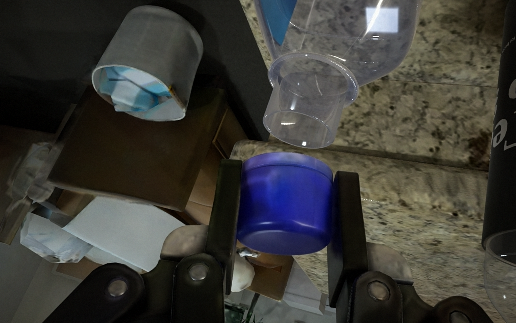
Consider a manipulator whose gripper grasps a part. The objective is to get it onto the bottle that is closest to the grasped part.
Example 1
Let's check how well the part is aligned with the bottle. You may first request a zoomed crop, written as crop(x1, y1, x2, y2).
crop(220, 50, 410, 240)
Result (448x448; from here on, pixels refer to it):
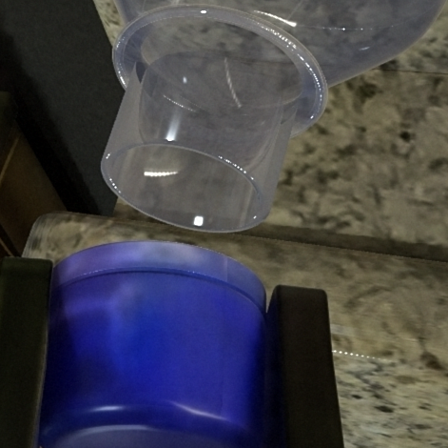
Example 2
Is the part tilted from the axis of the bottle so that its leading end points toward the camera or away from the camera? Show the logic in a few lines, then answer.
If it were straight, the part would be seen about 68° from end-on
It's seen about 63° from end-on
Its tail end leans 68 - 63 = 5° toward the camera, so its leading end points away from the camera
=> away
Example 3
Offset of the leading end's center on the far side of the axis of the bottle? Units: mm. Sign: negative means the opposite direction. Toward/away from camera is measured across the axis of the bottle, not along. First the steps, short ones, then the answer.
Leading end at (155, 293), bottle at (184, 188)
Gap along the axis ≈ 16.2 mm
Pushed straight on, it lands at (185, 194)
Its miss has a component of 5.8 px away from the camera
Scale that way ≈ 3.26 px/mm
Offset = 5.8 / 3.26 = 1.8 mm
=> 1.8
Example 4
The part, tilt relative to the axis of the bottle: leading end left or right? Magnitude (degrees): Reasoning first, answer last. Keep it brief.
Leading end at (155, 293)
20 mm back along its center line: (146, 431)
If it were straight, that would be at (114, 428)
The difference has a component of 31.7 px right
At about 7.66 px/mm, that's 31.7 / 7.66 = 4.1 mm
Its tail end leans asin(4.1 / 20) = 12° that way, so its leading end points left
=> 12° left
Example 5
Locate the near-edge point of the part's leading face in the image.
(169, 240)
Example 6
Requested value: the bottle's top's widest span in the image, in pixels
176
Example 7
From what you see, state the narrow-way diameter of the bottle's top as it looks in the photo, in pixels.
83
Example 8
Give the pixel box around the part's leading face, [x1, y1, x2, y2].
[45, 238, 266, 339]
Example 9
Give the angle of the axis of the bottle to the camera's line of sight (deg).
62
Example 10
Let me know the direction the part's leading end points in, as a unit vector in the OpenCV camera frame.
[0.08, -0.88, 0.47]
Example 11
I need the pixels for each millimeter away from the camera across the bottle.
3.3
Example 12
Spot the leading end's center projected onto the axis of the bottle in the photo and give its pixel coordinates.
(154, 288)
